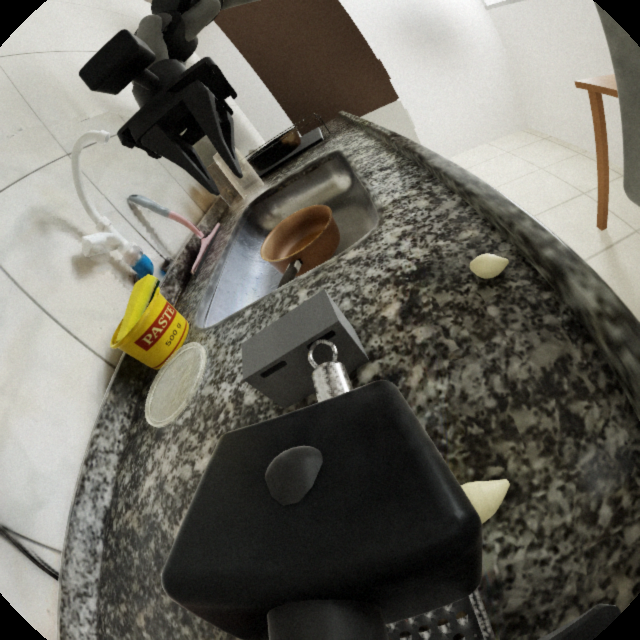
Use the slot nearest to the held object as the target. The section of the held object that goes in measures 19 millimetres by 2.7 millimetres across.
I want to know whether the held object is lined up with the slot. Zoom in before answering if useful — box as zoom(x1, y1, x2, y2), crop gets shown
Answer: zoom(240, 290, 360, 410)
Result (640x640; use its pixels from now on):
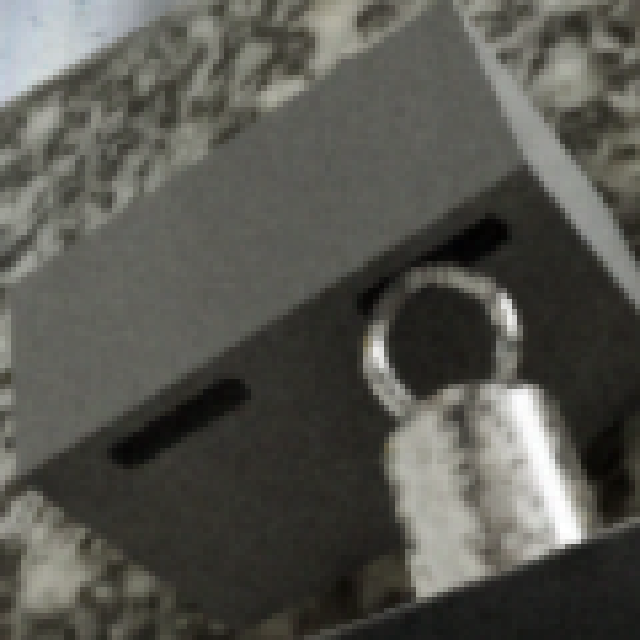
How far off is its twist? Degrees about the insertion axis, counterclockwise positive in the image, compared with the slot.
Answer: -13
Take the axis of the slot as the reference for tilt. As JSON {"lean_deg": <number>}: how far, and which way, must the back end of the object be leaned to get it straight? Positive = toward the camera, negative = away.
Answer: {"lean_deg": 6}
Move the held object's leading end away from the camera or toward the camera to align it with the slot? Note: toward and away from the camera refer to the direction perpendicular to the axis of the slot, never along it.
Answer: away
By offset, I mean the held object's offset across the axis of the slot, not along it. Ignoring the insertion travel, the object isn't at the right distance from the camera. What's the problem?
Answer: It's too close to the camera.
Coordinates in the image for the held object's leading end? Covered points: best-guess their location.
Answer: [416, 268]
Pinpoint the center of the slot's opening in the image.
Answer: [432, 269]
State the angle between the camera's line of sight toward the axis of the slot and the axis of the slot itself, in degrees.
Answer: 43 deg
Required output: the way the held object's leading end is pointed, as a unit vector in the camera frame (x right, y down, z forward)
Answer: [-0.23, -0.67, 0.71]
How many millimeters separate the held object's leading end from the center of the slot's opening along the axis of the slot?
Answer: 1.5 mm
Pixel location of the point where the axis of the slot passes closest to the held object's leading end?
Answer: [435, 276]
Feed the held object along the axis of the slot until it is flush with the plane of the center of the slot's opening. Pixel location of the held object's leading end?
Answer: [414, 260]
